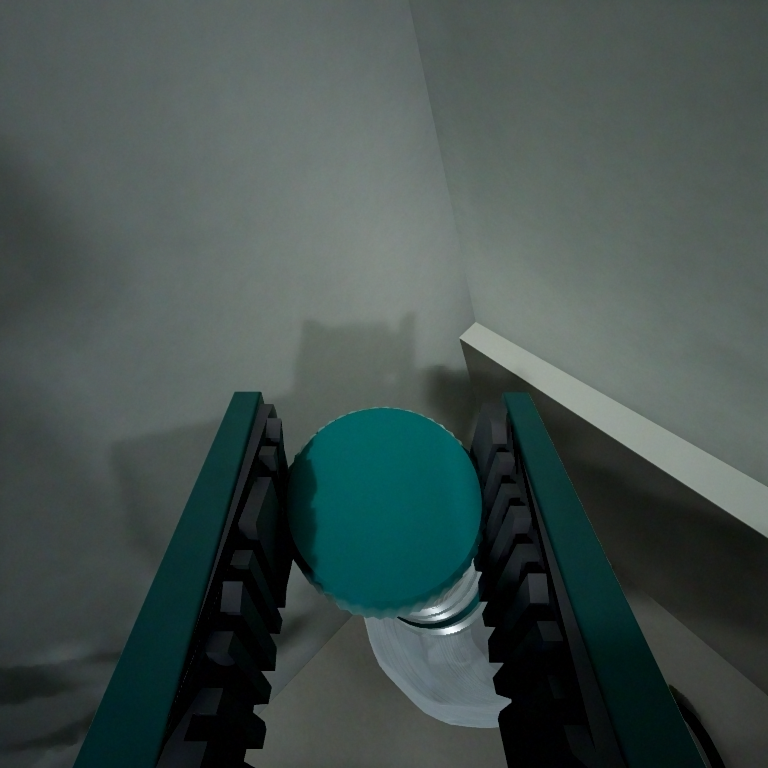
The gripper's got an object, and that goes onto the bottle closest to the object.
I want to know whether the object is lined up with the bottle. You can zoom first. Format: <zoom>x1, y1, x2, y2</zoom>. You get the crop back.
<zoom>240, 350, 550, 660</zoom>
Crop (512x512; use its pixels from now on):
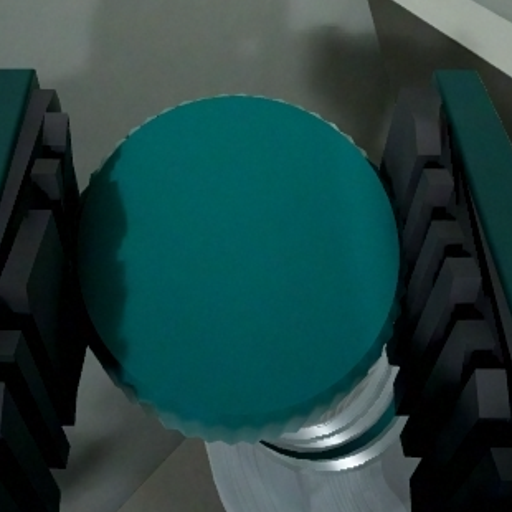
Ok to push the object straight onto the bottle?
No. Tilt the object's rear end 19° left, pivoting on its leading end. Then guide it straight on.
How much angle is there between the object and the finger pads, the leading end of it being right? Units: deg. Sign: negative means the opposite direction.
0
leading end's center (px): (235, 272)
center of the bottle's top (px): (290, 325)
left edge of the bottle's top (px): (192, 332)
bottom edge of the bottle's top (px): (295, 445)
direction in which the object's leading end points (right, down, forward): [-0.02, 0.55, 0.84]
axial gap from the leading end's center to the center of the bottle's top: 25.0 mm
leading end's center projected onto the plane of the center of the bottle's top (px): (293, 325)
